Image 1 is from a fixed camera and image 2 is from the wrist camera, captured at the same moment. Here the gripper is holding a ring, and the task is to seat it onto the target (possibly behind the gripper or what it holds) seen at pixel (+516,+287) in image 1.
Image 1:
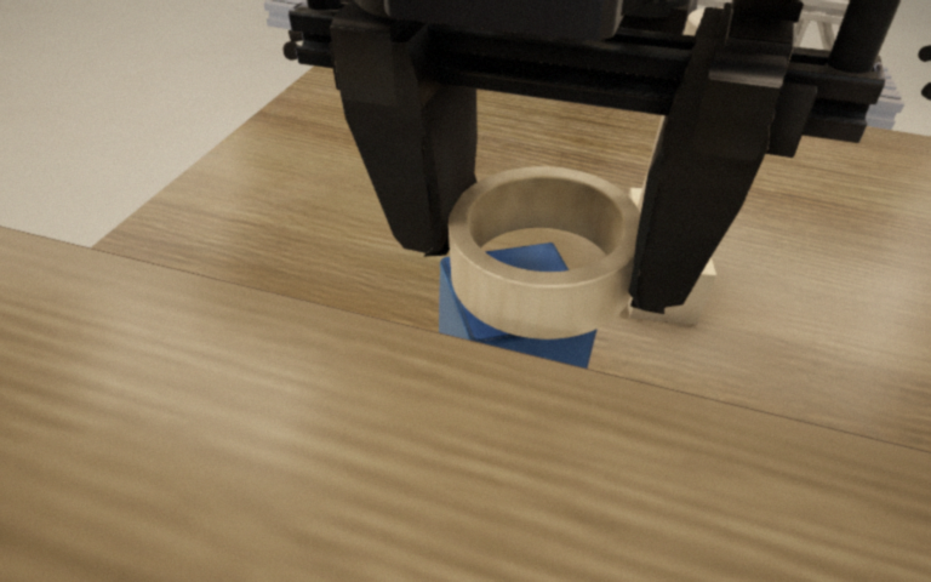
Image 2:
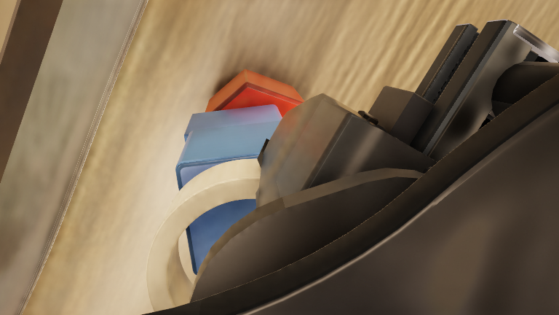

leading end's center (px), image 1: (541, 273)
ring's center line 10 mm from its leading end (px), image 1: (544, 238)
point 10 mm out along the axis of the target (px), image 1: (520, 253)
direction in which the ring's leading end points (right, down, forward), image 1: [0.03, 0.72, 0.69]
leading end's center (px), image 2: (250, 244)
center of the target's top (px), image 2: (247, 216)
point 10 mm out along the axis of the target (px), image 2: (249, 236)
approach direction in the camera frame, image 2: [-0.10, -0.30, 0.95]
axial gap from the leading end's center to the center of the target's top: 3.3 mm
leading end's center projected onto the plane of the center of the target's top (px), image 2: (249, 237)
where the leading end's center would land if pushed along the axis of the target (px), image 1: (540, 284)
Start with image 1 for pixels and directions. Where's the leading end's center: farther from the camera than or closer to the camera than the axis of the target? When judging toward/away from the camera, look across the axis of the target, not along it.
farther
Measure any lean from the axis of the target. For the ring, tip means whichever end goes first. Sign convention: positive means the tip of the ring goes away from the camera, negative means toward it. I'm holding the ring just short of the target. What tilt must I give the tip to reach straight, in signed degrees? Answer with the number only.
-2.1
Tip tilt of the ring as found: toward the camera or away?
As found, the tip is tilted 2.1° away from the camera.
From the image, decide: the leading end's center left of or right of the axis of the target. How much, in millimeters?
5.2 mm right
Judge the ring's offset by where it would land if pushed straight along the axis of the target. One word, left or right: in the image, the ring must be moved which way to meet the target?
left
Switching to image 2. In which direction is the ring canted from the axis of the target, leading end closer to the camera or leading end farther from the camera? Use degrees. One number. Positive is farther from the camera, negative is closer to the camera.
4.2
